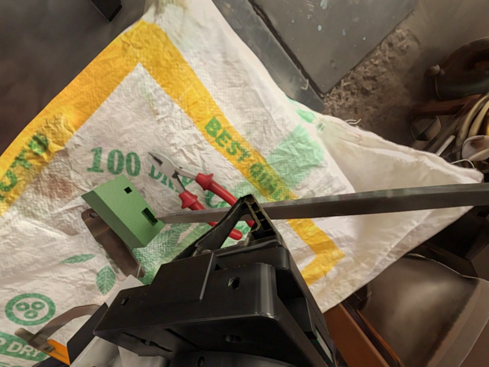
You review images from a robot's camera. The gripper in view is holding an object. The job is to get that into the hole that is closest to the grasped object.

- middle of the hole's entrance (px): (150, 216)
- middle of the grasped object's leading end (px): (162, 219)
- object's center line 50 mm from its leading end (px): (186, 217)
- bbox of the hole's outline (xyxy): [140, 207, 158, 226]
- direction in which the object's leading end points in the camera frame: [-0.83, 0.16, 0.54]
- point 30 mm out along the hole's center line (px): (164, 213)
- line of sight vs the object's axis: 31°
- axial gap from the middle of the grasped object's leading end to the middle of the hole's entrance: 24.6 mm
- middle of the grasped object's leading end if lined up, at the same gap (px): (161, 214)
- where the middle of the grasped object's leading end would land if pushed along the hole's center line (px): (150, 221)
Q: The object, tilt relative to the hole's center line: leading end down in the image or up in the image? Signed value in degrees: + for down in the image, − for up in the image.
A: -4
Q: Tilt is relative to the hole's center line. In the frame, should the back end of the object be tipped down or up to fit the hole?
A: up
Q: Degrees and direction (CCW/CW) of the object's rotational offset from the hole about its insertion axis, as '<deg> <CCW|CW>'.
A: 25 CCW
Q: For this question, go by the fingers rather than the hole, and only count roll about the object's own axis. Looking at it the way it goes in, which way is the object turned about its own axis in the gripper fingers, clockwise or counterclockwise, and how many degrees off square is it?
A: 19° counterclockwise
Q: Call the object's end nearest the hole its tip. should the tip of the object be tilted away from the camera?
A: no
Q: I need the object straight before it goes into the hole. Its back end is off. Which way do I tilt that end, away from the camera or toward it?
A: Away from the camera.
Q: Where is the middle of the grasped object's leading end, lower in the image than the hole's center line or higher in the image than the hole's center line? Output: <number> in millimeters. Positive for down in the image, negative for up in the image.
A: 7.1
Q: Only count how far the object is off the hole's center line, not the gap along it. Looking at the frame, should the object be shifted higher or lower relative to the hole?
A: Higher
